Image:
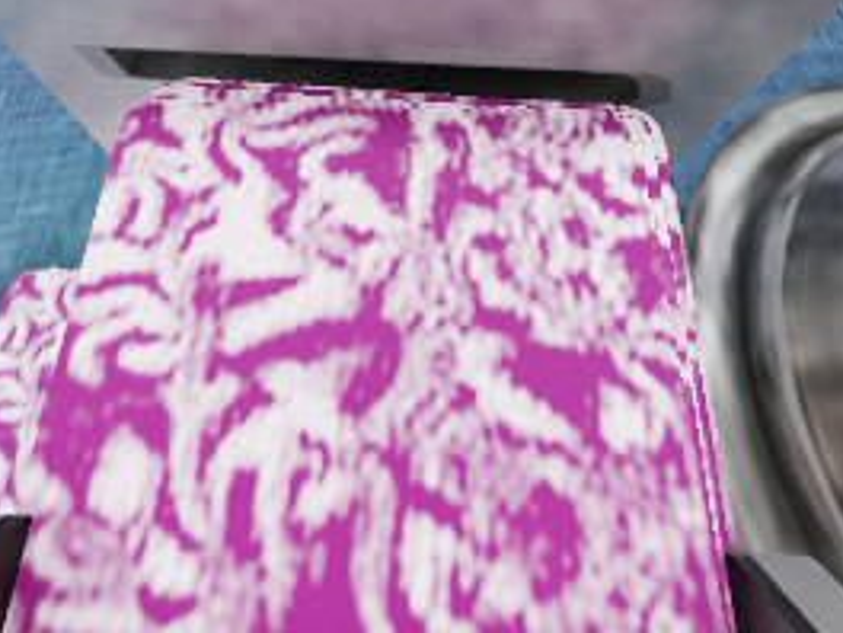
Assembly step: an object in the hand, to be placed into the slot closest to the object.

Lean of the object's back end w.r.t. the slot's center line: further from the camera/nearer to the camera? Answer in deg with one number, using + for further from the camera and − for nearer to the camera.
2

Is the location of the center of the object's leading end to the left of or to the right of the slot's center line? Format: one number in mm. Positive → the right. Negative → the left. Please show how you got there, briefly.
Leading end at (403, 95), slot at (376, 76)
Gap along the axis ≈ 2.1 mm
Pushed straight in, it lands at (403, 77)
Its miss has a component of 27.9 px to the right
Scale that way ≈ 8.31 px/mm
Offset = 27.9 / 8.31 = 3.4 mm
=> 3.4
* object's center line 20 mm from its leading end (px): (393, 292)
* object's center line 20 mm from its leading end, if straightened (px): (393, 291)
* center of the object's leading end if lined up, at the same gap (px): (374, 93)
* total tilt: 2°
